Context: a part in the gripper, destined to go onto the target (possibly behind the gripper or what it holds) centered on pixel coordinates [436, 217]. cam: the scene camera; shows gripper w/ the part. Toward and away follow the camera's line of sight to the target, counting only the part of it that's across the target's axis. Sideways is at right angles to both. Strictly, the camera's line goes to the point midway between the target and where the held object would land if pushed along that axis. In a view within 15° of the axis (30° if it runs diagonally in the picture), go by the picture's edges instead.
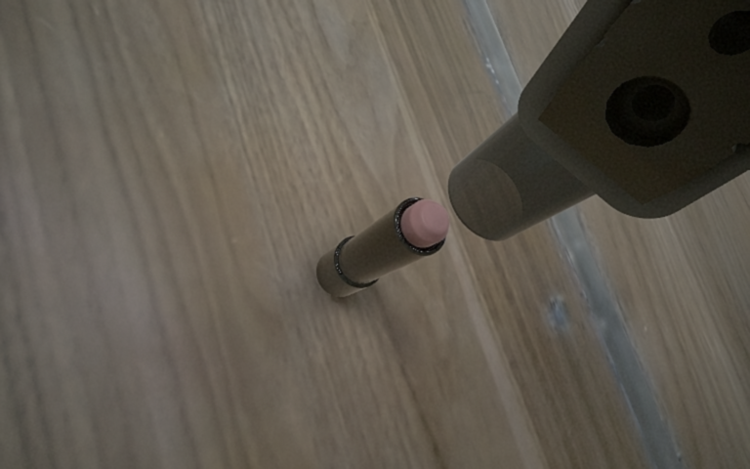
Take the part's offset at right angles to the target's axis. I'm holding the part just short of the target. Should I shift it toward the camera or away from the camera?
I should shift it away from the camera.
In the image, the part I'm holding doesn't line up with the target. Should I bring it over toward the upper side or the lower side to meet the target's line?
upper
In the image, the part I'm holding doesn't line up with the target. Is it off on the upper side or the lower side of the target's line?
lower
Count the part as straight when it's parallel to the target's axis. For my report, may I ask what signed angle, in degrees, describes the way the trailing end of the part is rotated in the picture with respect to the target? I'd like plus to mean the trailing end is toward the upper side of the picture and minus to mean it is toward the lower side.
+4°
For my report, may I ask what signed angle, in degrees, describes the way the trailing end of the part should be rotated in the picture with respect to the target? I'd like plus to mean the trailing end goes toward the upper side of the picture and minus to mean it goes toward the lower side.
-4°
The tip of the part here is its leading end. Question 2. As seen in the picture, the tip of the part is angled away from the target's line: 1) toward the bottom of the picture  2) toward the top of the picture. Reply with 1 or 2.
1
